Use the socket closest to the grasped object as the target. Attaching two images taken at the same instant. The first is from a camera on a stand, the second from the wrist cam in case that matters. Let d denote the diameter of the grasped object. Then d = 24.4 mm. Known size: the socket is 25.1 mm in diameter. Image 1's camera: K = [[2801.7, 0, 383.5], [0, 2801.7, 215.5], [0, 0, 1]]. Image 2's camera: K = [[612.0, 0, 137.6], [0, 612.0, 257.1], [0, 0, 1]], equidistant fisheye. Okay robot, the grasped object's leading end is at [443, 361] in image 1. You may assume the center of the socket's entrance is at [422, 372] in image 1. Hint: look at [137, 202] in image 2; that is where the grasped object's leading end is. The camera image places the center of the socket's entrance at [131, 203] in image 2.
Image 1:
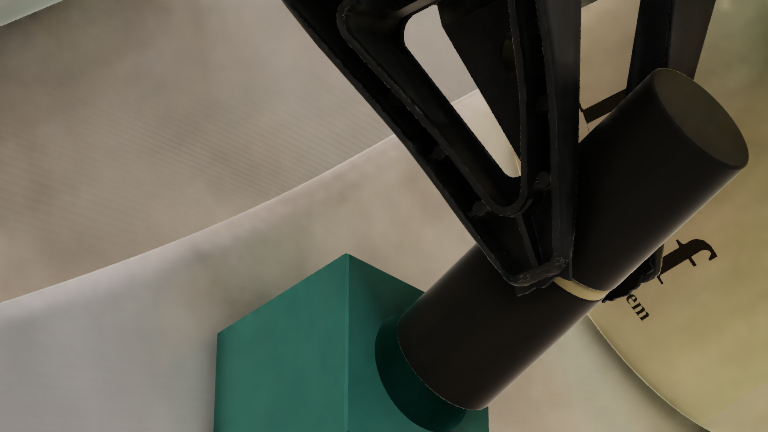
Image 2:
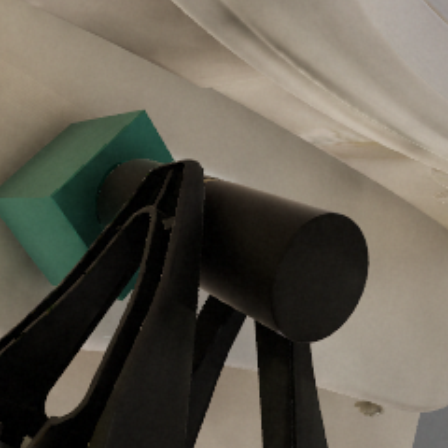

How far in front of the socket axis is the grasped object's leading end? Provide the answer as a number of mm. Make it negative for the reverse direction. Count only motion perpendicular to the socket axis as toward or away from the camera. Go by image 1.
-2
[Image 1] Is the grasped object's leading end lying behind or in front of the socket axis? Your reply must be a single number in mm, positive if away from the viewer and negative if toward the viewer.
+2
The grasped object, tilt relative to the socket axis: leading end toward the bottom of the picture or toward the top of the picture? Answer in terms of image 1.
down
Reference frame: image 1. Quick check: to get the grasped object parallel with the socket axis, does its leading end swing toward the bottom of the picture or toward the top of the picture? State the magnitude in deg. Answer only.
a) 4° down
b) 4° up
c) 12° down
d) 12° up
d
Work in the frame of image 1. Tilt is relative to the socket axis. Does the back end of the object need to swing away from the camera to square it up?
No
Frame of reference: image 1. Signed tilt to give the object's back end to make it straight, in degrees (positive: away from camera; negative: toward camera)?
-9°
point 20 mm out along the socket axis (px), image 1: [493, 332]
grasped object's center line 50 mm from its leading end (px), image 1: [613, 199]
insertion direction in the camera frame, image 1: [-0.67, 0.42, 0.61]
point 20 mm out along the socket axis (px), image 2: [179, 204]
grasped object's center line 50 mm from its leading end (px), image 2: [245, 247]
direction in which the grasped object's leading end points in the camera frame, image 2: [-0.45, -0.26, 0.85]
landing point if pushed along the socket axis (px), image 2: [127, 202]
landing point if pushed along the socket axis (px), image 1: [427, 370]
